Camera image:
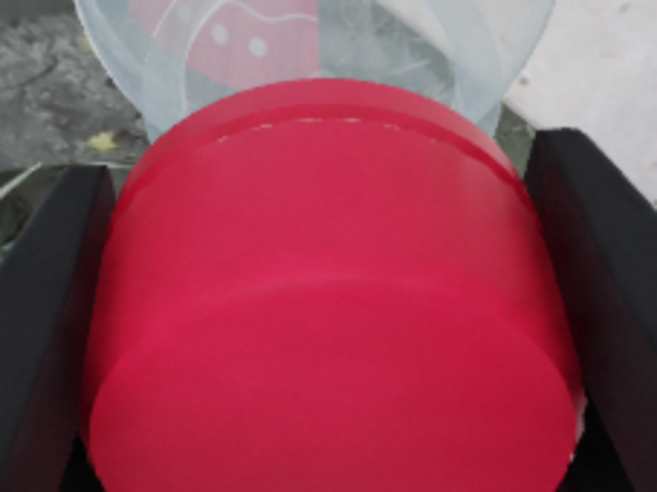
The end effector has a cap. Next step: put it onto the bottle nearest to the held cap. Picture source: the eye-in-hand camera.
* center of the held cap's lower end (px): (320, 254)
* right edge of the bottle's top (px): (486, 201)
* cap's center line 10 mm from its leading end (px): (325, 356)
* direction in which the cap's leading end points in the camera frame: [0.02, -0.58, 0.81]
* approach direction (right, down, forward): [0.03, -0.53, 0.85]
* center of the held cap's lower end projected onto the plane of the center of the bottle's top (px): (318, 216)
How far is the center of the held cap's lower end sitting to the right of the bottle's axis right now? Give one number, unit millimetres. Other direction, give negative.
-0.5
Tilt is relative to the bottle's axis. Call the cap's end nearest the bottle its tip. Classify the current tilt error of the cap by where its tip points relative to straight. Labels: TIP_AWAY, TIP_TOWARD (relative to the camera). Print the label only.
TIP_TOWARD
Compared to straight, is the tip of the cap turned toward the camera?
Yes
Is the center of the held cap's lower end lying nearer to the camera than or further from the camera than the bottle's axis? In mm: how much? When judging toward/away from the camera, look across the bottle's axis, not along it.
0.8 mm further
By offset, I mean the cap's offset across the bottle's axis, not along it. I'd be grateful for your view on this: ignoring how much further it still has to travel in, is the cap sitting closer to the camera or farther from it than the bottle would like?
farther
